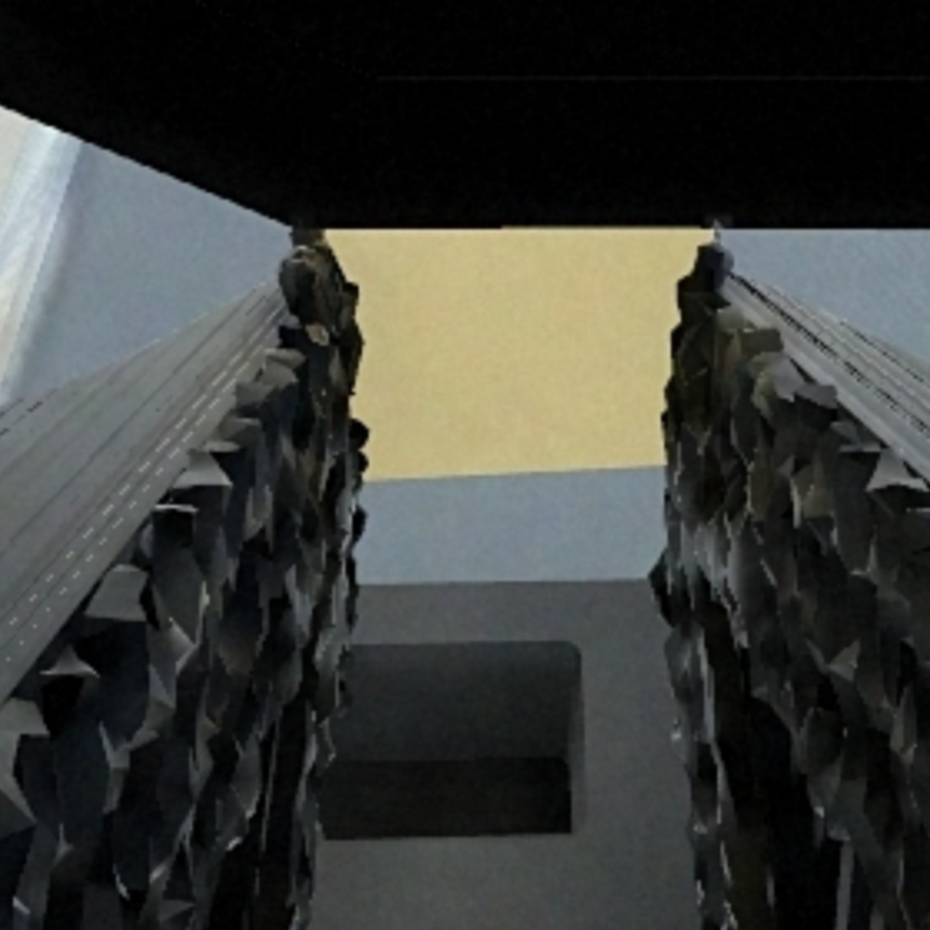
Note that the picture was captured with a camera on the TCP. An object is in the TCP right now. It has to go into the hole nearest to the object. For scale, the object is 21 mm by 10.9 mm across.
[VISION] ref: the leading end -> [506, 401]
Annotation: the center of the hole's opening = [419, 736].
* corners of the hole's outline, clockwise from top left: [261, 646], [581, 640], [588, 833], [242, 842]
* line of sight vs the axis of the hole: 23°
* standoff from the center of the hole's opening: 34.6 mm
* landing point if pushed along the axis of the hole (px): [495, 671]
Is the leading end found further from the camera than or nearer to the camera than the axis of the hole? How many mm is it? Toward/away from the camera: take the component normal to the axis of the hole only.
4.4 mm further
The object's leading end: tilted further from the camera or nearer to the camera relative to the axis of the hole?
nearer
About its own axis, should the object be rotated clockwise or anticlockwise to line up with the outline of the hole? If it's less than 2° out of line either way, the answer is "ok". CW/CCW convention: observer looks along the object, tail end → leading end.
clockwise
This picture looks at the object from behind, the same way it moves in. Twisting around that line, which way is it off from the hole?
Counterclockwise.
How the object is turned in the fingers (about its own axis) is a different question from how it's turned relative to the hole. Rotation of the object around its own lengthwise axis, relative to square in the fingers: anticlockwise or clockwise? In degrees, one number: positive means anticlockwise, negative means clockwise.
3
